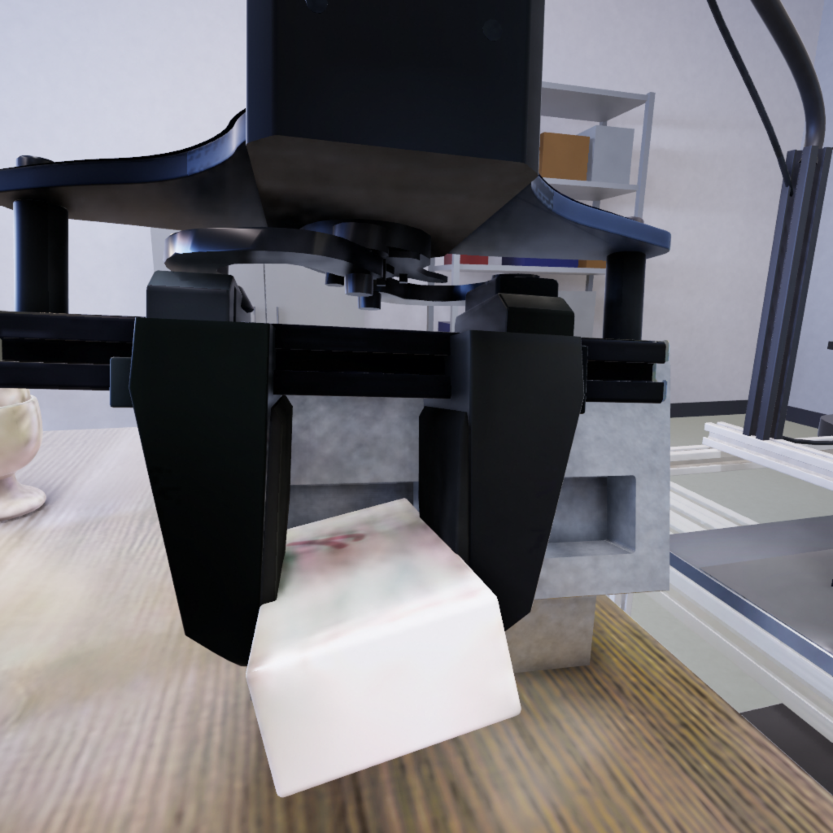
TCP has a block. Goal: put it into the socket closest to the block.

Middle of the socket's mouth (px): [350, 526]
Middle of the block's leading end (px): [349, 547]
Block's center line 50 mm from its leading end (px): [379, 656]
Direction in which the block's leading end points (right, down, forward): [-0.19, -0.05, 0.98]
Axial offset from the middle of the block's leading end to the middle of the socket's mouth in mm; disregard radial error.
Hard to tell from nearly end-on: probably 0 to 5 mm. A side view would settle it.
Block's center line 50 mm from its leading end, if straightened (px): [372, 645]
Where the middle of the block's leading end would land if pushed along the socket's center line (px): [349, 544]
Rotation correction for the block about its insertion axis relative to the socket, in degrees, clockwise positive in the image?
+13
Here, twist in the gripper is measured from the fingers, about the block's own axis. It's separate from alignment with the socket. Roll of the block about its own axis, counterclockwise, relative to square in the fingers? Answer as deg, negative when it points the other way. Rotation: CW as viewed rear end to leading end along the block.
14
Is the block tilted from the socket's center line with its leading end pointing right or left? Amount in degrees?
Left, 1°
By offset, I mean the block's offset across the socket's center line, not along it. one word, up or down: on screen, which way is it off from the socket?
down
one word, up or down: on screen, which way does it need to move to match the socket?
up
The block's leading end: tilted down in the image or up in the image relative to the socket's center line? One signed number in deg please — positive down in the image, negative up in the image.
-2
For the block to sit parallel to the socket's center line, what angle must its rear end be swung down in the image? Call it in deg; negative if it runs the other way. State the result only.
-2
